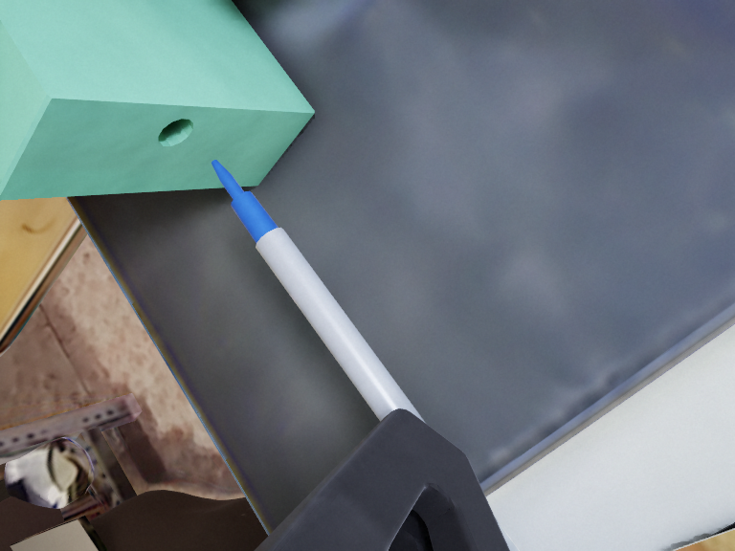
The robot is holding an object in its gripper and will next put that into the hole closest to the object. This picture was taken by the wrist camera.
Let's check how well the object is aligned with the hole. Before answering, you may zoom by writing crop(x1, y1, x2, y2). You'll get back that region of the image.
crop(110, 20, 400, 310)
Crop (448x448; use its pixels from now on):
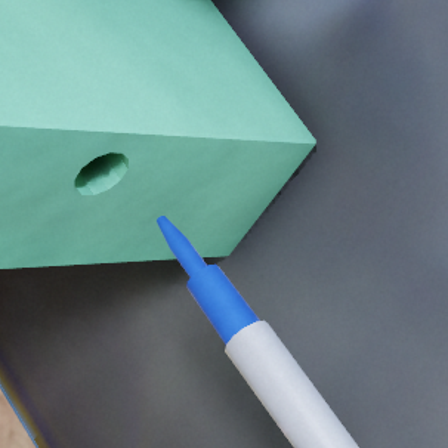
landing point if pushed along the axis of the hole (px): [116, 154]
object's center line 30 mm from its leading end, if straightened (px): [300, 423]
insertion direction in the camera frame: [-0.56, -0.78, 0.27]
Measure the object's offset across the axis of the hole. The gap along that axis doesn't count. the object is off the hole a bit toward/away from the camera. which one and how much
toward, 1.9 mm
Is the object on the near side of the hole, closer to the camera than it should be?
Yes
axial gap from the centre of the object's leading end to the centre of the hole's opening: 10.3 mm
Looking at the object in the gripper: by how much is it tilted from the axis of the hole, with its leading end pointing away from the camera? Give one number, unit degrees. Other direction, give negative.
-1
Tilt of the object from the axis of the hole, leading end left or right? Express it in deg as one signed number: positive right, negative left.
-1
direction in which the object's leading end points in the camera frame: [-0.58, -0.77, 0.25]
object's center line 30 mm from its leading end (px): [307, 420]
